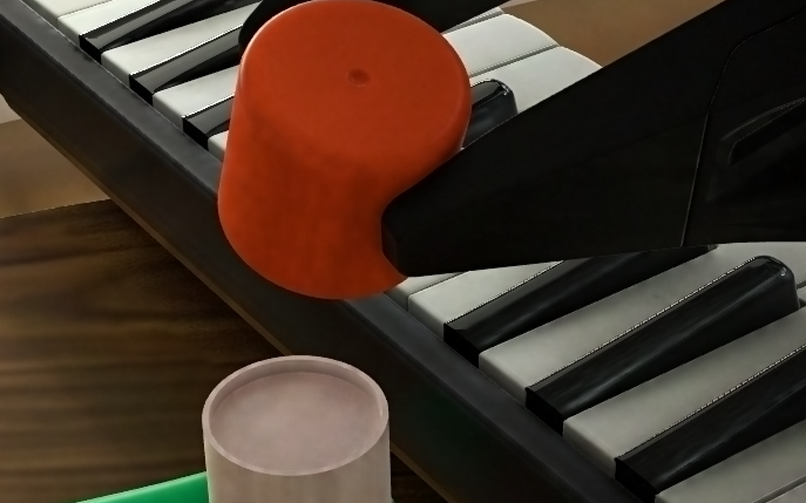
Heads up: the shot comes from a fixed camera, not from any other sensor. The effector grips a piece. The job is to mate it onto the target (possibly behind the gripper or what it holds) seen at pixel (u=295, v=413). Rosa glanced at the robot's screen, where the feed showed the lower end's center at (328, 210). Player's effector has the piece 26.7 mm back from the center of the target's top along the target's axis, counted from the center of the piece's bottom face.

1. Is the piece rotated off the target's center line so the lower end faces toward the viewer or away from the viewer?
away
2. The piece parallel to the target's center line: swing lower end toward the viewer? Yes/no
yes
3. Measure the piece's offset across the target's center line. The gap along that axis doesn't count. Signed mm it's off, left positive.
-5.2 mm
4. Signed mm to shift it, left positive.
5.2 mm
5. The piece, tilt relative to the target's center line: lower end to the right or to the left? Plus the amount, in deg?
left, 9 degrees
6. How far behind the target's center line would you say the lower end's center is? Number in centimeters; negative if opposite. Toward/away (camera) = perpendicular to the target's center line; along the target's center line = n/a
0.45
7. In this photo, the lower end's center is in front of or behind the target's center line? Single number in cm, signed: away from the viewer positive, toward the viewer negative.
0.45
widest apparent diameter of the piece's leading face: 222 px
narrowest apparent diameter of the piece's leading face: 172 px
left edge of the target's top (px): (201, 418)
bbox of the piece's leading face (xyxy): [218, 125, 437, 300]
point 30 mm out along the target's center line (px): (282, 210)
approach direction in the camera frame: [0.06, 0.81, 0.58]
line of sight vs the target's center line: 50 degrees
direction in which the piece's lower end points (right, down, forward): [-0.11, 0.59, 0.80]
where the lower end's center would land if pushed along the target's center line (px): (335, 387)
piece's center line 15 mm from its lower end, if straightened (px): (323, 99)
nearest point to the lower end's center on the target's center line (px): (284, 234)
